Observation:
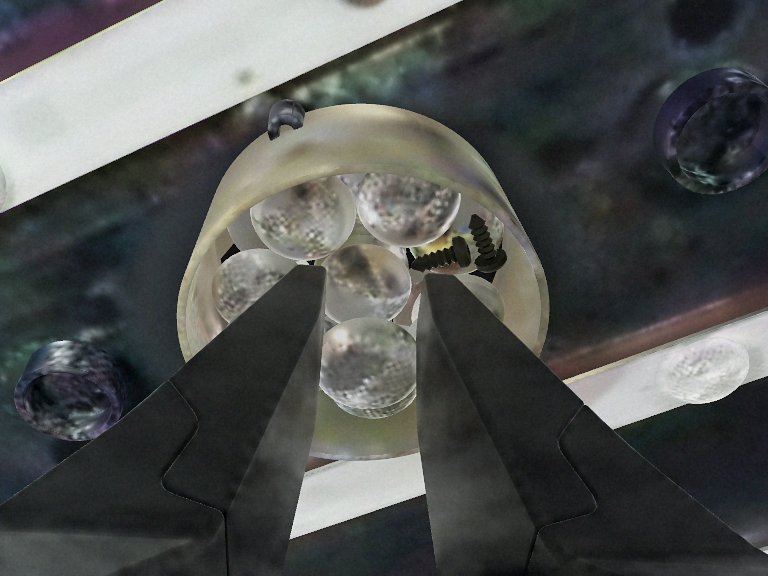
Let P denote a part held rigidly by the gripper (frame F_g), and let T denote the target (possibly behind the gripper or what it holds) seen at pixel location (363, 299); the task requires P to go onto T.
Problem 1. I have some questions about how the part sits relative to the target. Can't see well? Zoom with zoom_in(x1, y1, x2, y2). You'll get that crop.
zoom_in(270, 220, 470, 420)
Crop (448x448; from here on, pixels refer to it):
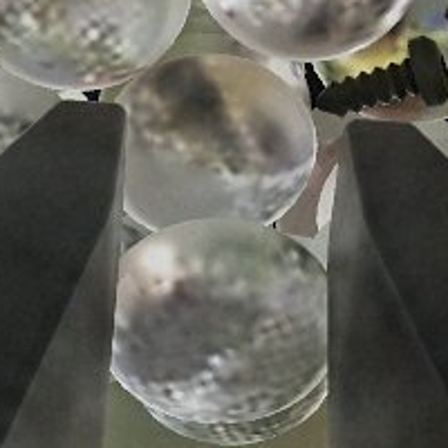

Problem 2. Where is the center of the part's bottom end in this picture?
(219, 314)

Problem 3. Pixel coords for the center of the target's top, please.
(209, 178)

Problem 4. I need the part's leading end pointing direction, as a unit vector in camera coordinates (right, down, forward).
[-0.01, -0.56, 0.83]

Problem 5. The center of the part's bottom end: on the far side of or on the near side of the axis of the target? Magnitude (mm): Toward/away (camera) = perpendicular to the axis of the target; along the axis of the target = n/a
0.5 mm to the far side

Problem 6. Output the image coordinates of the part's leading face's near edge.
(212, 214)

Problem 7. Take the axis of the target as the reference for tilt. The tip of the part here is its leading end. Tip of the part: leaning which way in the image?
Right

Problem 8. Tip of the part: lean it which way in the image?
Left

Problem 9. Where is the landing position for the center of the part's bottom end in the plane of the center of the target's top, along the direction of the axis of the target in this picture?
(210, 183)

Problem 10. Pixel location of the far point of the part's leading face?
(225, 406)
